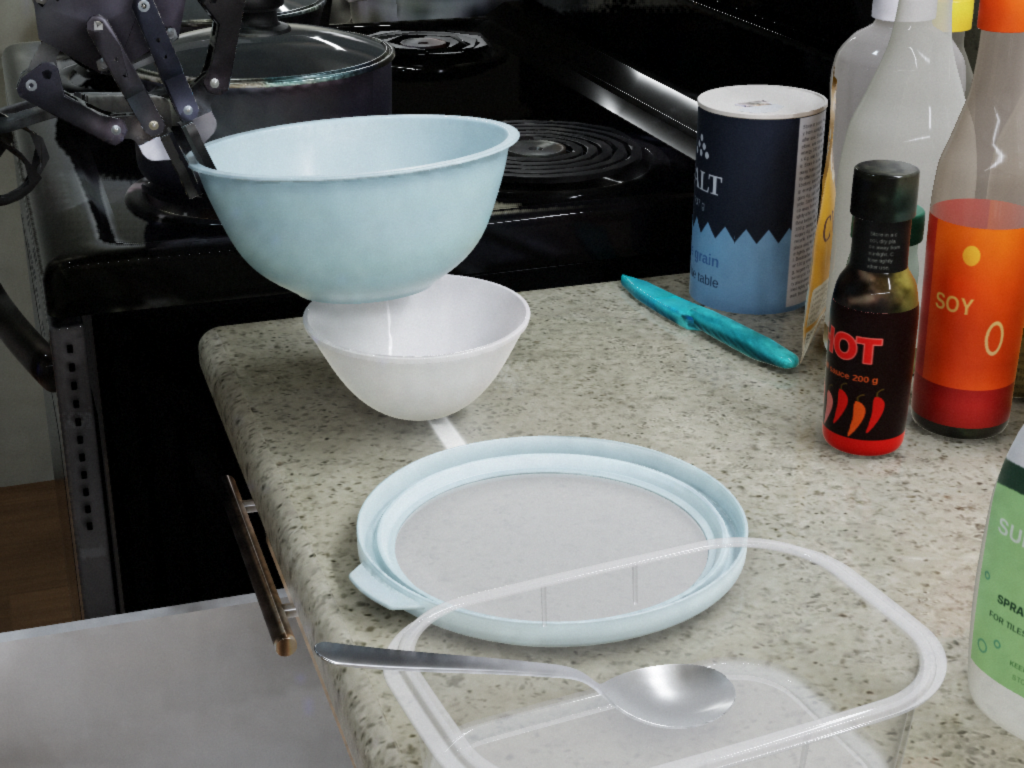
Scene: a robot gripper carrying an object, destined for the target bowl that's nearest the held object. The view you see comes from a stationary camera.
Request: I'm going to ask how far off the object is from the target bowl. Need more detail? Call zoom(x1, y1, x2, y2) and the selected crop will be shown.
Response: zoom(60, 0, 570, 510)
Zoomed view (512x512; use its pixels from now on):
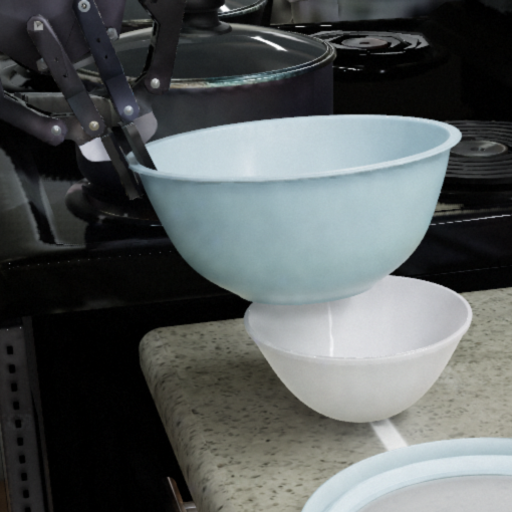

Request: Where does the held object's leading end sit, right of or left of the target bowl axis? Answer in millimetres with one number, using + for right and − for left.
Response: -28.3

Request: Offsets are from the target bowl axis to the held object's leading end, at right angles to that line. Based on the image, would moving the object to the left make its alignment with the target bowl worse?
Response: Yes

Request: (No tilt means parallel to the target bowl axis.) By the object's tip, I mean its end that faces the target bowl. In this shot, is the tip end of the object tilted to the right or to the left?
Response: It's tilted to the right.

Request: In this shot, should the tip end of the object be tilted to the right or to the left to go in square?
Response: It should be tilted to the left.

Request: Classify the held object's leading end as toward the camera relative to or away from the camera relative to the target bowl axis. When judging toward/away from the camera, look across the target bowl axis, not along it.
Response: Away

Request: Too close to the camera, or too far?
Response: Too far.

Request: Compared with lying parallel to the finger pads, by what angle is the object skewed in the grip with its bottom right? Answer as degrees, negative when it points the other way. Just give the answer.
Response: -18.9

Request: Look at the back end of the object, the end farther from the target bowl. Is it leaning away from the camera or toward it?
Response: Away
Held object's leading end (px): [307, 285]
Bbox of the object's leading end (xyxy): [235, 267, 379, 305]
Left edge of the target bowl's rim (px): [249, 319]
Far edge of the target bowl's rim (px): [355, 279]
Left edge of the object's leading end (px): [235, 291]
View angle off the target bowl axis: 69.3°
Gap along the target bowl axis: 12.4 mm
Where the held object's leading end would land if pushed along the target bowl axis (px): [308, 306]
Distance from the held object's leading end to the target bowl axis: 33.7 mm
